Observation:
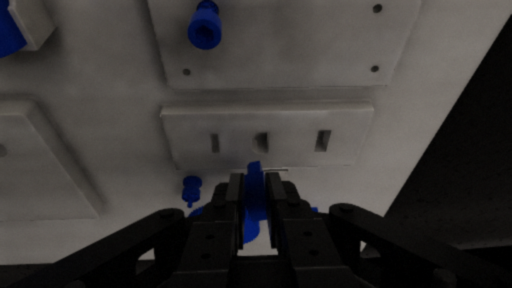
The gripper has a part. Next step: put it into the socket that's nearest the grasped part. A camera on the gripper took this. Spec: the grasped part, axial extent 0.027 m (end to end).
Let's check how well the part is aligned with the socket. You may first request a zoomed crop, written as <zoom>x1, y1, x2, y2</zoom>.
<zoom>180, 110, 320, 250</zoom>
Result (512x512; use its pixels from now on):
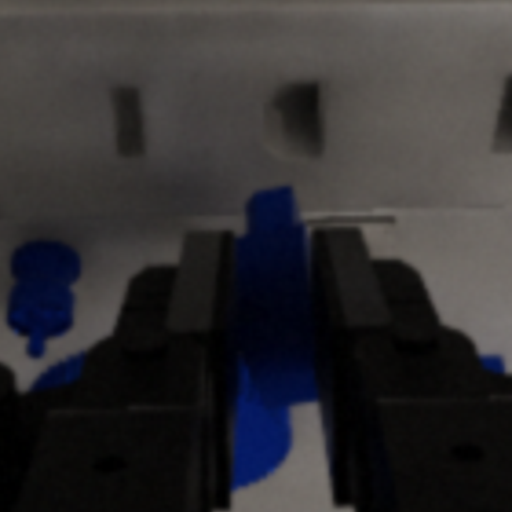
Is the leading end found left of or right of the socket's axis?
left
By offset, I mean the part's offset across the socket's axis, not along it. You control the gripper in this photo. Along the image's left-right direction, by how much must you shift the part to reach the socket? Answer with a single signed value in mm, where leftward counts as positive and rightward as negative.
-3.4 mm
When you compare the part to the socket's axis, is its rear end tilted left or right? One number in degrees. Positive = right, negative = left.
0
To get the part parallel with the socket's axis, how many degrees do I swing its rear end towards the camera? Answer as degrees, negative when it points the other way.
-5
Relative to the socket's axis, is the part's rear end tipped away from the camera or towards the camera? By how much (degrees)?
towards, 5 degrees
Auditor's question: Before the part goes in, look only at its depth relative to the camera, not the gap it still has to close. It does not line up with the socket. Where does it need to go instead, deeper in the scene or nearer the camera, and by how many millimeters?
Nearer the camera, 7.4 mm
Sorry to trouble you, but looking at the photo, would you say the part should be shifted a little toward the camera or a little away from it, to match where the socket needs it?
toward
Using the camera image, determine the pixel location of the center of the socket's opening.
(294, 123)
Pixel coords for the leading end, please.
(279, 224)
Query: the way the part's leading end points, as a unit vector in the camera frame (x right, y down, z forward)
[-0.04, -0.68, 0.74]
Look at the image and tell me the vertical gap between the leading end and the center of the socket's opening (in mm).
14.9 mm
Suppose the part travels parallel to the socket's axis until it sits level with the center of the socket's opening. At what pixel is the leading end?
(276, 153)
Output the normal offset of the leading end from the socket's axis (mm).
8.1 mm
